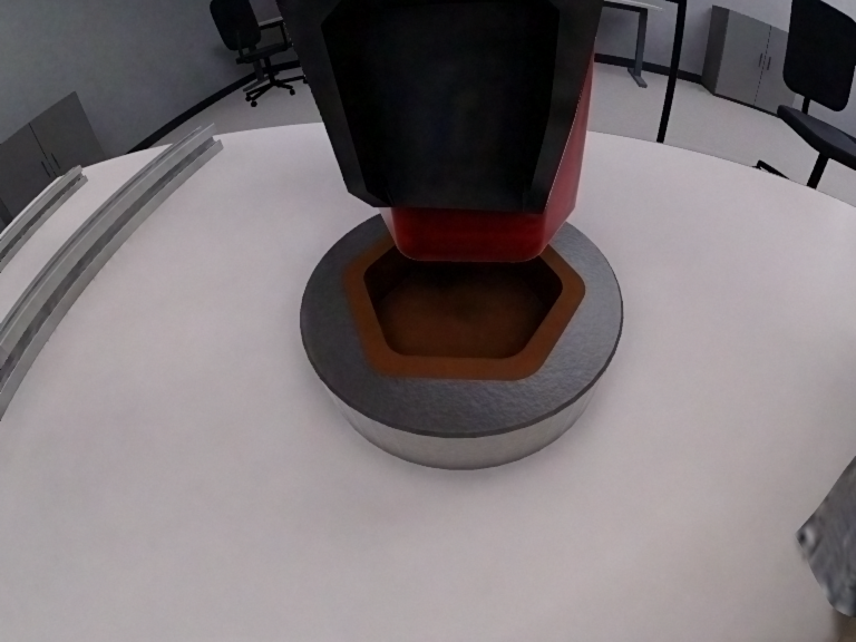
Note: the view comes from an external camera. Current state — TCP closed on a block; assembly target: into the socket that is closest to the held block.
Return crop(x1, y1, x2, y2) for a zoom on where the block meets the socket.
crop(280, 110, 670, 500)
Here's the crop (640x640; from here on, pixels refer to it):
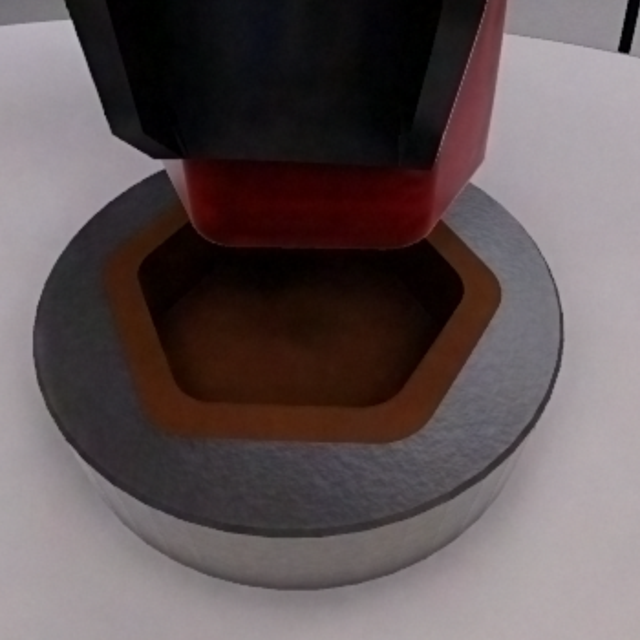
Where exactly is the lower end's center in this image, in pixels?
[315, 153]
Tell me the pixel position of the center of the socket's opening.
[295, 277]
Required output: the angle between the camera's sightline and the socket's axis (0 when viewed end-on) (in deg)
46.0°
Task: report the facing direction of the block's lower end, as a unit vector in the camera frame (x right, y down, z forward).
[0.09, 0.63, 0.77]
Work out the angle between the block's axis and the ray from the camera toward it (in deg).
56.7°
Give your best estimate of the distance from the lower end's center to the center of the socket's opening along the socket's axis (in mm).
13.6 mm
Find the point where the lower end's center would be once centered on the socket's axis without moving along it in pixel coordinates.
[291, 196]
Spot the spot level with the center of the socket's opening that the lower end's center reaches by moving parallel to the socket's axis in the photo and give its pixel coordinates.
[317, 233]
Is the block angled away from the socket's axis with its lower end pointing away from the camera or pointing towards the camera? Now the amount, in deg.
Away, 0.4°
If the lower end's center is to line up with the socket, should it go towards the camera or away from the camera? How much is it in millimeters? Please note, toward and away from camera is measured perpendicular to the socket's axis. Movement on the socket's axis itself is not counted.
Towards, 9.1 mm
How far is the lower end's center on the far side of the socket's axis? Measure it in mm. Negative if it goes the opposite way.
9.1
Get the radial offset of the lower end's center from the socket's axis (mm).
9.7 mm
